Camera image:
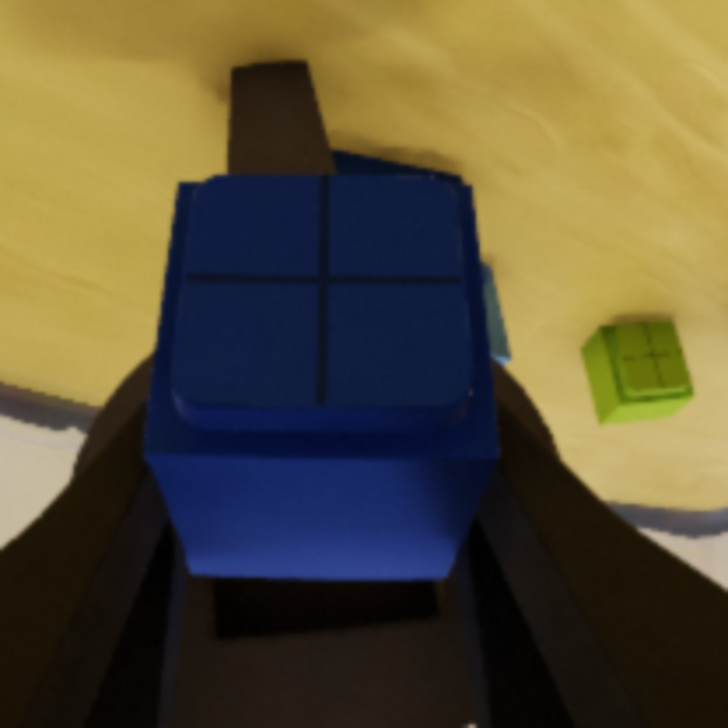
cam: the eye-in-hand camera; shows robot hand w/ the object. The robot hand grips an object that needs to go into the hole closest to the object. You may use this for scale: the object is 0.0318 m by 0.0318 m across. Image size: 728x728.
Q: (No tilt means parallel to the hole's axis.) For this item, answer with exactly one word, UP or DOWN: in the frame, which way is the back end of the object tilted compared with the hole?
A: UP

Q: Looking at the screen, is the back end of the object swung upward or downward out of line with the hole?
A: upward

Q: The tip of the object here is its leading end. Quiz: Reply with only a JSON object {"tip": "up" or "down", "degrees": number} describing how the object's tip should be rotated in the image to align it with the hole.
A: {"tip": "up", "degrees": 5.3}

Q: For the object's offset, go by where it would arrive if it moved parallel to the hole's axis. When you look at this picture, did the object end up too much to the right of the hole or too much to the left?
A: right

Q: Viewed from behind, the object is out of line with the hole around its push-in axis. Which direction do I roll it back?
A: Counterclockwise

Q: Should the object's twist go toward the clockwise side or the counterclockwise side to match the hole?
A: counterclockwise

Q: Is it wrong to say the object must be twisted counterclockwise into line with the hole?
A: No
